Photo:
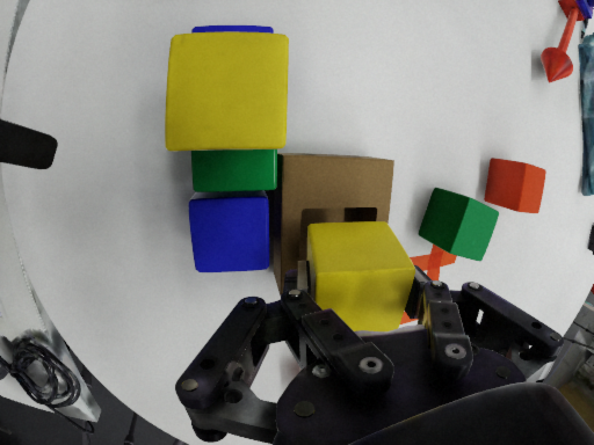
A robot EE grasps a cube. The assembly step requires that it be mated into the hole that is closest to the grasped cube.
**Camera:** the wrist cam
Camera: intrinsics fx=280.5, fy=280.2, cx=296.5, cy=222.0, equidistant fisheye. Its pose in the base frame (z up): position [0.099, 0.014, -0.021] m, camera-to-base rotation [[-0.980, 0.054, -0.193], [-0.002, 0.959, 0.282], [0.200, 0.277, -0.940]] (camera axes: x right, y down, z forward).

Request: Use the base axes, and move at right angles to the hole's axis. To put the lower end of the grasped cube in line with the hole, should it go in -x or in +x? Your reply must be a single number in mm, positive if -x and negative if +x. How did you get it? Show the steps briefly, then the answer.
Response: Move right ≈ 0.3 mm, along [-1.00, 0.00, 0.00]
Move down in the image ≈ -0.7 mm, along [0.00, 1.00, 0.00]
x: 0.3 × -1.0 + -0.7 × 0.0 = -0.3 mm
Answer: +0.3

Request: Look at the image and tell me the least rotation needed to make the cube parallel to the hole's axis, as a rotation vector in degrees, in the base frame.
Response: [12, -11, 0]

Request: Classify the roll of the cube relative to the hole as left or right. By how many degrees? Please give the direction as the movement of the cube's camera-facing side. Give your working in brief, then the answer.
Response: Across its leading end, its midline runs from [306, 255] to [381, 253]
Matched to the hole, that would run from [307, 253] to [381, 255]
So it's rolled about 4° left
Answer: 4 degrees left

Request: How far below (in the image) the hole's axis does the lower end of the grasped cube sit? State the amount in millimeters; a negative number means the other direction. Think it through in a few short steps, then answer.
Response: Leading end at [345, 254], hole at [338, 245]
Gap along the axis ≈ 14.4 mm
Pushed straight in, it lands at [337, 246]
Its miss has a component of 1.0 px down in the image
Scale that way ≈ 1.34 px/mm
Offset = 1.0 / 1.34 = 0.7 mm
Answer: +0.7

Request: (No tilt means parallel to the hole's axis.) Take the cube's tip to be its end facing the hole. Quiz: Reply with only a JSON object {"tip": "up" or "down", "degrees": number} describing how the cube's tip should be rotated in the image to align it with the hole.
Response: {"tip": "down", "degrees": 12}

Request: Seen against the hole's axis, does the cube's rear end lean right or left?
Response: Left

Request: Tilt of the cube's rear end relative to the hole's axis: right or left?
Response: Left

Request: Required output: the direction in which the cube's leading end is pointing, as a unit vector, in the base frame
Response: [-0.18, -0.21, -0.96]

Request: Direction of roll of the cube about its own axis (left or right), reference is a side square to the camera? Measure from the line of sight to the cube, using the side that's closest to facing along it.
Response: Right

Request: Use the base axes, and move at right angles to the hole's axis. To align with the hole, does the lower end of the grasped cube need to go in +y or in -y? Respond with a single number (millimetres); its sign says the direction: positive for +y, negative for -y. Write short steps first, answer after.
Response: Move right ≈ 0.3 mm, along [-1.00, 0.00, 0.00]
Move down in the image ≈ -0.7 mm, along [0.00, 1.00, 0.00]
y: 0.3 × 0.0 + -0.7 × 1.0 = -0.7 mm
Answer: -0.7
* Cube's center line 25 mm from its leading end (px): [351, 279]
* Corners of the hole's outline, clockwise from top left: [301, 208], [377, 207], [368, 277], [298, 283]
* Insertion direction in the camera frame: [-0.20, -0.28, 0.94]
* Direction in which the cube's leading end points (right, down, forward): [-0.01, -0.47, 0.88]
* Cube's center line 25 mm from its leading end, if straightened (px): [360, 271]
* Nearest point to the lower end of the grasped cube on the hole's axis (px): [345, 253]
